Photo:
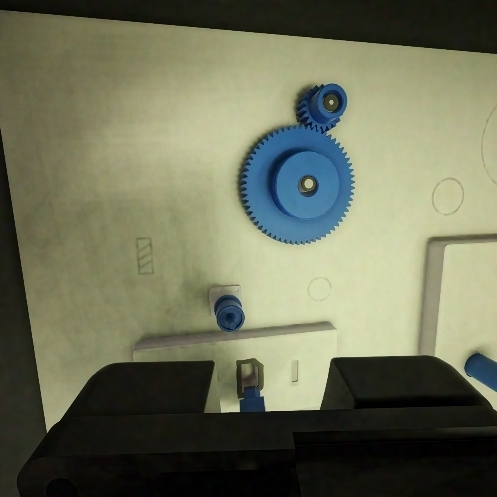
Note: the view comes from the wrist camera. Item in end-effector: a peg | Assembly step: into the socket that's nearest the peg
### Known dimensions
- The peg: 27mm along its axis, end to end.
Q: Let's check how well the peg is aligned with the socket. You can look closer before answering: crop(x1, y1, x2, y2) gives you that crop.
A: crop(200, 350, 300, 450)
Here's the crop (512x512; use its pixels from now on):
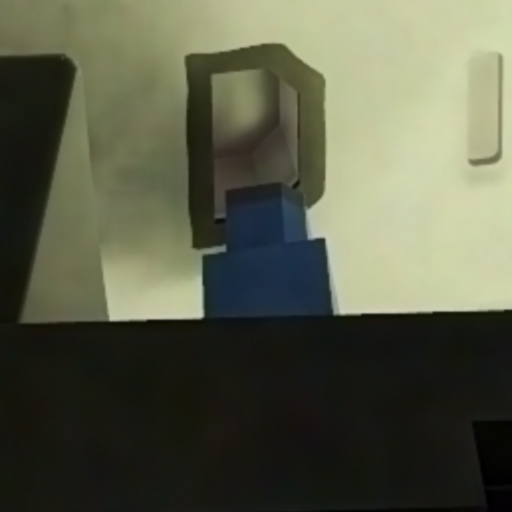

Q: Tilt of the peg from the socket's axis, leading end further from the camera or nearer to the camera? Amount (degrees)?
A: 5 deg nearer

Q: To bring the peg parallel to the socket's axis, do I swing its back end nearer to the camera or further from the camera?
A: nearer

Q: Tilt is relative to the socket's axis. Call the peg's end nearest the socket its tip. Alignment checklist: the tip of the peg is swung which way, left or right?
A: right

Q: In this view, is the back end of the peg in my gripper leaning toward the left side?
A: Yes

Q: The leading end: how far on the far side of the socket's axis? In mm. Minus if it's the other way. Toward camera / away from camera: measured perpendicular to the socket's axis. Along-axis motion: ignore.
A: 5.5

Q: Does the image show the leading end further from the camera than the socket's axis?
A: yes

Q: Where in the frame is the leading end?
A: (275, 246)

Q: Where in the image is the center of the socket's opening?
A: (256, 144)

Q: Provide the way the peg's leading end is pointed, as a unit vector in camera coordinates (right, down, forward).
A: [-0.03, -0.29, 0.96]

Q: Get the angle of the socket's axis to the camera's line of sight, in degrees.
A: 35

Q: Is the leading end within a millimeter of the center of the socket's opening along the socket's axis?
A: no

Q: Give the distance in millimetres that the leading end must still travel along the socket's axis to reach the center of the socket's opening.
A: 9.4 mm

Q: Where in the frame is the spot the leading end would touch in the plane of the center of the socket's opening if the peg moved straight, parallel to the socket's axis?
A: (259, 190)
